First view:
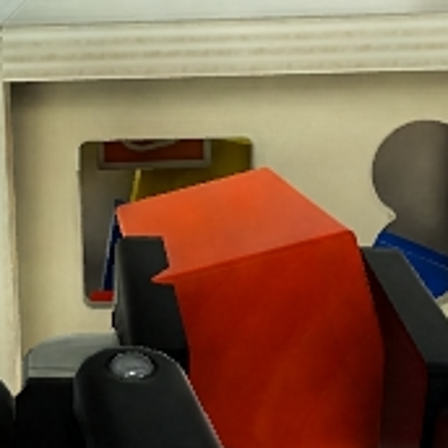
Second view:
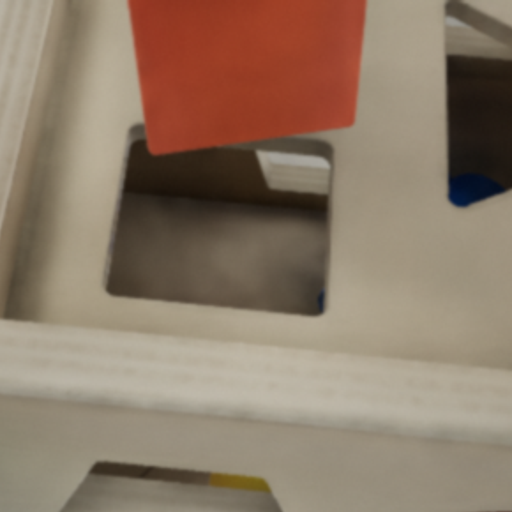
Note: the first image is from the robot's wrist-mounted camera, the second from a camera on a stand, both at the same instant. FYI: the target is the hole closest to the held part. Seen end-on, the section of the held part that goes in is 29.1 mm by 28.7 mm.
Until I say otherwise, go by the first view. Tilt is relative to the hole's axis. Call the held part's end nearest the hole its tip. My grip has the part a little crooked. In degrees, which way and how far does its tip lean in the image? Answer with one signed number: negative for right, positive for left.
4°
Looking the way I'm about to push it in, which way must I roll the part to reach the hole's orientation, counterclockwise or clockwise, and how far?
Clockwise, 14°.
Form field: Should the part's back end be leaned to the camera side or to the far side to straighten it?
The back end should be leaned 5° to the far side.
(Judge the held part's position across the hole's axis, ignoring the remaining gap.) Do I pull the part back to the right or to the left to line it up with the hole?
left
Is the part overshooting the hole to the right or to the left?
right
